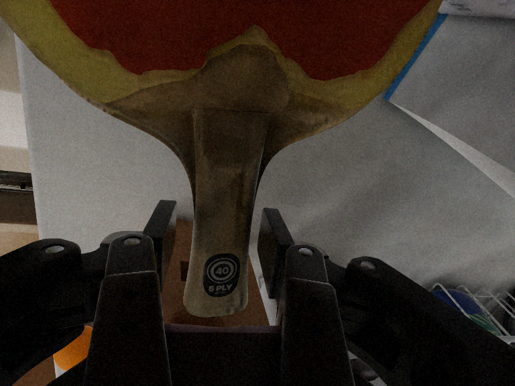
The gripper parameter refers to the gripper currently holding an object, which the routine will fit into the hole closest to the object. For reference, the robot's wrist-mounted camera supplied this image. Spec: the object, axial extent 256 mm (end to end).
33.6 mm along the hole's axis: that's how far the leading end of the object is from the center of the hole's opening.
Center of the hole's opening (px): (198, 329)
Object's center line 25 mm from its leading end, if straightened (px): (233, 265)
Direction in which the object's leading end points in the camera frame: [-0.15, 0.87, 0.48]
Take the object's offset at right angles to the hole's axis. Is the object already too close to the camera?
Yes
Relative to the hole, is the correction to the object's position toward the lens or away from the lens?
Away from the lens
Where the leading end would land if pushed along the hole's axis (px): (195, 336)
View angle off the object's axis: 42°
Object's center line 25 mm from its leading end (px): (219, 262)
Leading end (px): (215, 298)
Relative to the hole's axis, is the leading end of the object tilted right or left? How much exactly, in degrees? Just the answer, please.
15° right
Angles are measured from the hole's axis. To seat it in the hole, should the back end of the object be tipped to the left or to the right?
right
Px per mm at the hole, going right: 1.7
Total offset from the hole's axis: 5.5 mm
